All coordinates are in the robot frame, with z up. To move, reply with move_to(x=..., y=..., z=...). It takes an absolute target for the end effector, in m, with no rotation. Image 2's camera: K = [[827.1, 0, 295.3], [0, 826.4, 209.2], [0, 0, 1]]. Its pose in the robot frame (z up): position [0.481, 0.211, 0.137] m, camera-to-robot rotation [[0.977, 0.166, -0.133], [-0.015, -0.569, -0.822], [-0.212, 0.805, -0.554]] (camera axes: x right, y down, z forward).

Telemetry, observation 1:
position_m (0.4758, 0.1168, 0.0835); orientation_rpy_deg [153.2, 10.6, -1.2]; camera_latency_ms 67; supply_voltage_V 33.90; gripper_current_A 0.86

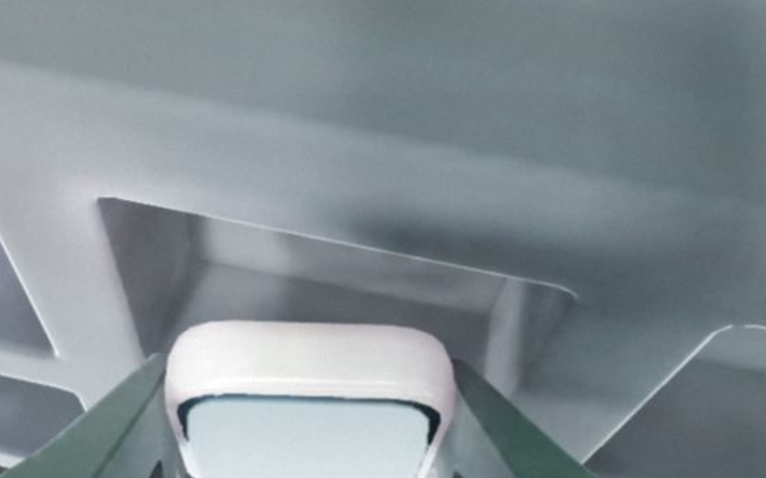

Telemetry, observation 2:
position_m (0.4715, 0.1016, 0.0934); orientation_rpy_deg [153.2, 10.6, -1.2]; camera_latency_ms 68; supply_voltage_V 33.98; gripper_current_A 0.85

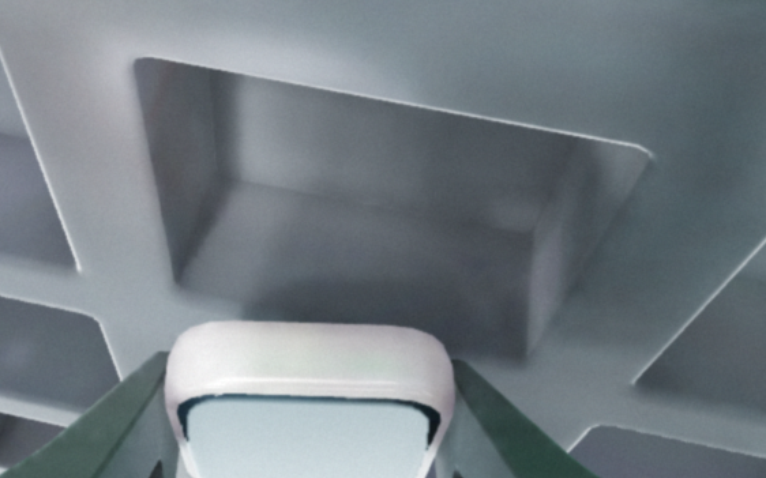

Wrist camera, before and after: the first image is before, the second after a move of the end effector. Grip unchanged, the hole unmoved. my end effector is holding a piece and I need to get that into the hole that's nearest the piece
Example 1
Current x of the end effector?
0.4715 m
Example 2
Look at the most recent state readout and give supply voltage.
33.98 V
